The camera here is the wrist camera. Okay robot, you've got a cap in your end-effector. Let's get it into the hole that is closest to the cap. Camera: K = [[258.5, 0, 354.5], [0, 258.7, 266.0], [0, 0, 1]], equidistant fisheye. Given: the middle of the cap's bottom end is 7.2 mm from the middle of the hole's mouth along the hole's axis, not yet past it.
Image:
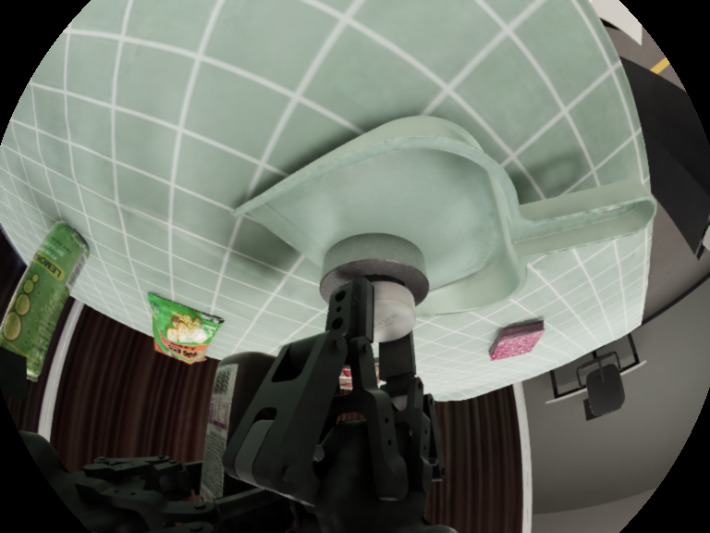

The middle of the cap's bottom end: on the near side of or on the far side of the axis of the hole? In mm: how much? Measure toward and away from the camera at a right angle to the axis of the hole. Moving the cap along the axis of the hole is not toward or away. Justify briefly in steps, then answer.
Leading end at (380, 303), hole at (374, 294)
Gap along the axis ≈ 7.2 mm
Pushed straight in, it lands at (380, 293)
Its miss has a component of 0.2 px to the near side
Scale that way ≈ 0.82 px/mm
Offset = 0.2 / 0.82 = 0.2 mm
Answer: near side, 0.2 mm
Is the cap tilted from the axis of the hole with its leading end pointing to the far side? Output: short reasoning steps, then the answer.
If it were straight, the cap would be seen about 61° from end-on
It's seen about 52° from end-on
Its rear end leans 61 - 52 = 9° to the near side, so its leading end points to the far side
Answer: yes
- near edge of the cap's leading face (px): (380, 280)
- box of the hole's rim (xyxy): [340, 274, 408, 309]
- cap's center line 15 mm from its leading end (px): (380, 324)
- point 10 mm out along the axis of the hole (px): (374, 308)
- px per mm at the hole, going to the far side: 0.8
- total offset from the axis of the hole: 3.5 mm
